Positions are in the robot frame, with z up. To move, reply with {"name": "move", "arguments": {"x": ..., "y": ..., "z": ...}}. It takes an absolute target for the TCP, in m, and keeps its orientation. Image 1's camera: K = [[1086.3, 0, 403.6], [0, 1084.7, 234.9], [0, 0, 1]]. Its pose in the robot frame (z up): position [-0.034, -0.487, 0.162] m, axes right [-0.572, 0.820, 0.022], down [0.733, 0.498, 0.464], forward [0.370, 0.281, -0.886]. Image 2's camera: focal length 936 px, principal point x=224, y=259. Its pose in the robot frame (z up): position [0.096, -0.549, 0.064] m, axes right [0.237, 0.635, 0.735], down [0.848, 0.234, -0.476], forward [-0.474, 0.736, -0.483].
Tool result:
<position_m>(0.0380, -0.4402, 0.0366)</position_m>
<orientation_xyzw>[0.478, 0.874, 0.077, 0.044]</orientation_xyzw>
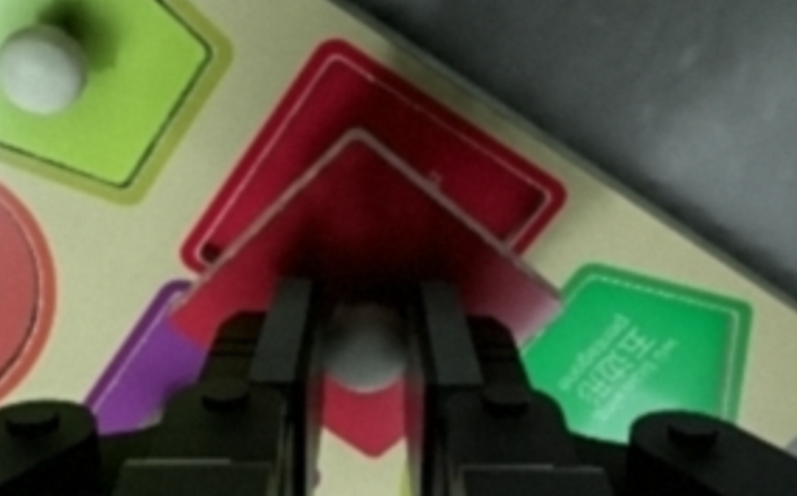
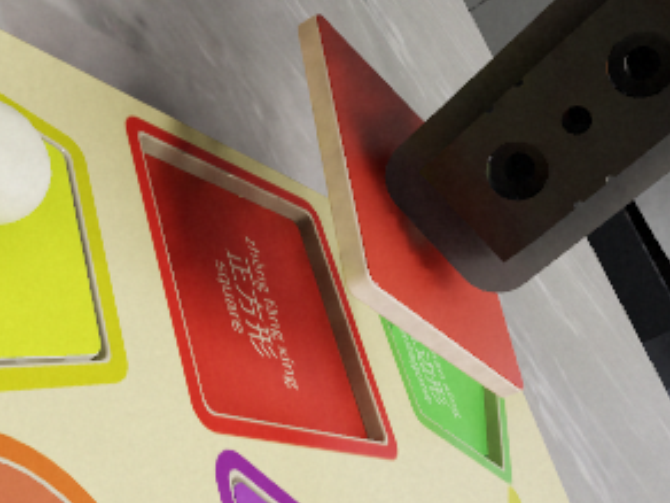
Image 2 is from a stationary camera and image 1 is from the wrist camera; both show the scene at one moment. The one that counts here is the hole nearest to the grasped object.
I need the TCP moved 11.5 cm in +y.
{"name": "move", "arguments": {"x": 0.0380, "y": -0.3252, "z": 0.0366}}
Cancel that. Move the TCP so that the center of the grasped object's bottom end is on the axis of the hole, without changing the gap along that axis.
{"name": "move", "arguments": {"x": 0.0374, "y": -0.4399, "z": 0.0366}}
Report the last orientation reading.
[0.478, 0.874, 0.077, 0.044]
